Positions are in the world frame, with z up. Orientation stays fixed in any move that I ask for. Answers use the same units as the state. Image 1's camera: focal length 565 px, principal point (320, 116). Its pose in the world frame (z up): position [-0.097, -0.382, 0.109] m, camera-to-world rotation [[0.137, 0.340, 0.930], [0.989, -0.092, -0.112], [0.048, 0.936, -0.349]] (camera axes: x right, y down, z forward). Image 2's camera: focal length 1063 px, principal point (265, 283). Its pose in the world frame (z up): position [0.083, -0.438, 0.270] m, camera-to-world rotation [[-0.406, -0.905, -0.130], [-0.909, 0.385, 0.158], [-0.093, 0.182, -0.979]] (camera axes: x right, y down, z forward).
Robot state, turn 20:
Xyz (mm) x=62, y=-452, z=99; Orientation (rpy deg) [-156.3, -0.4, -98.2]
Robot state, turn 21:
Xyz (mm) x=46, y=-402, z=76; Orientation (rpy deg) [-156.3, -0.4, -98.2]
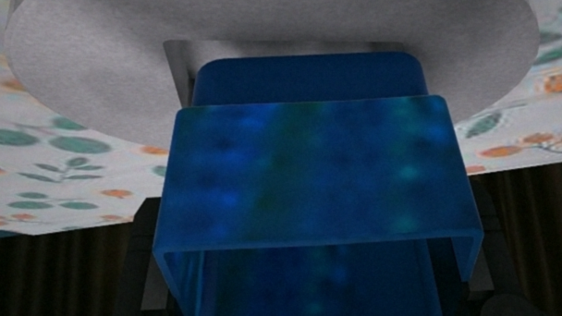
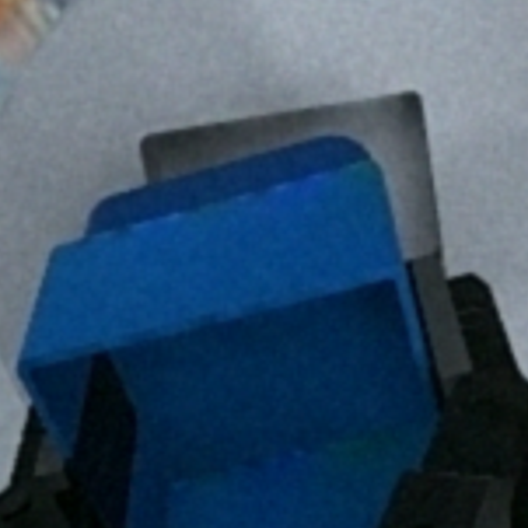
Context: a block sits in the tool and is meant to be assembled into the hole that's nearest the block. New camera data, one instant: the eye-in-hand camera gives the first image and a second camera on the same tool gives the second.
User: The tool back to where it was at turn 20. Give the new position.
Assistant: x=62, y=-452, z=99
